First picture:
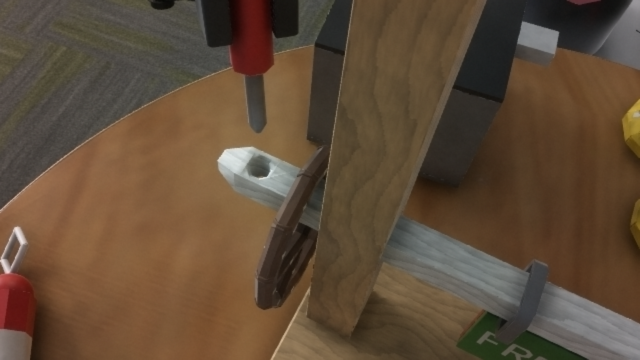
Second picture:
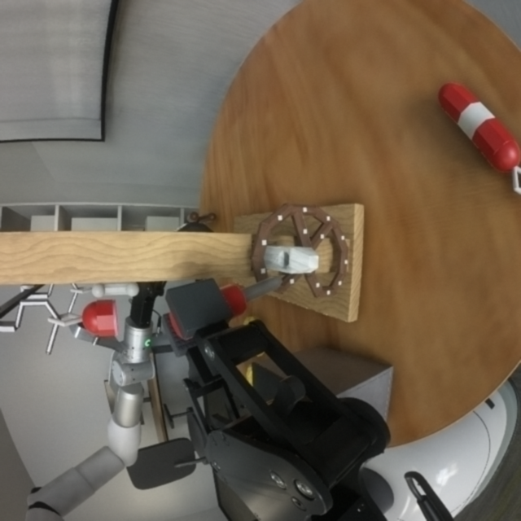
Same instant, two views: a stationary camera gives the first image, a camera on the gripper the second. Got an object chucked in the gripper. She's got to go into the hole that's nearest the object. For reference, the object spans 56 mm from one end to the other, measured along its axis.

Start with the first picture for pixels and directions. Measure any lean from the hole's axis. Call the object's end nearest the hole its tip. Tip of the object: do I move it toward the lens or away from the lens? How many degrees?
Away from the lens, 16°

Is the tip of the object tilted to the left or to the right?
The tip is tilted to the right.

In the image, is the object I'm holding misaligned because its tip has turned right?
Yes

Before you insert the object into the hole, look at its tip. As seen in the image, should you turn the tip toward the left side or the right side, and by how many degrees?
The left side, 3 degrees

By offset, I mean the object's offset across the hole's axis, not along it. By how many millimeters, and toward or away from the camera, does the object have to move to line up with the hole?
11.4 mm toward the camera.

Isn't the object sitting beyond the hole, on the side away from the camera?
Yes
